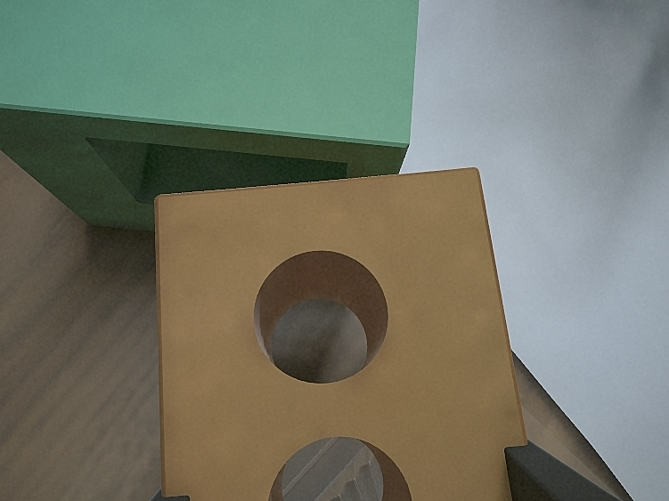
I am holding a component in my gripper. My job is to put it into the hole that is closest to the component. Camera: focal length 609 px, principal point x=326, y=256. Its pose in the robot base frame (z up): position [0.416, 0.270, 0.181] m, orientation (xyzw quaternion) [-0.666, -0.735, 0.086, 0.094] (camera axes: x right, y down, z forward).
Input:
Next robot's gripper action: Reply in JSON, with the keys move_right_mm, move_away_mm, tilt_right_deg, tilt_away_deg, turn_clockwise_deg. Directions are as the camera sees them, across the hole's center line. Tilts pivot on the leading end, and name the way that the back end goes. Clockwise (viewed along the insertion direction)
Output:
{"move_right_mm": -19.0, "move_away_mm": 24.4, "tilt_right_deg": -11, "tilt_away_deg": 2, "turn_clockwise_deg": 0}

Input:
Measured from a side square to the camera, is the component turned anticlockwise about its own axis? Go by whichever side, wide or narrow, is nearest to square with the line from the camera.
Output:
no

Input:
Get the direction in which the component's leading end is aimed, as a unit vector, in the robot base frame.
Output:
[-0.98, -0.19, -0.01]

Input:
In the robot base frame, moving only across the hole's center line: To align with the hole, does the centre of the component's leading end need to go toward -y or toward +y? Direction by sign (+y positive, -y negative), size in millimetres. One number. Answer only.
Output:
-22

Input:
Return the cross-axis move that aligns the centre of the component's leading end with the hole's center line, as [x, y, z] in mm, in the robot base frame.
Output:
[0.0, -21.5, -22.2]
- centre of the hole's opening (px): x=230, y=185
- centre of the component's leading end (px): x=317, y=217
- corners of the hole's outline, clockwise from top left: x=83, y=136, x=351, y=163, x=341, y=223, x=137, y=203
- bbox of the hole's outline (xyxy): [83, 136, 351, 223]
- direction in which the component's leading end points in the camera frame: [-0.10, -0.96, 0.26]
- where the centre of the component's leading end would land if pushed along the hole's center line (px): x=323, y=155
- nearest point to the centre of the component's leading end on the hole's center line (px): x=222, y=238
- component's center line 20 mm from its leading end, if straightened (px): x=306, y=320
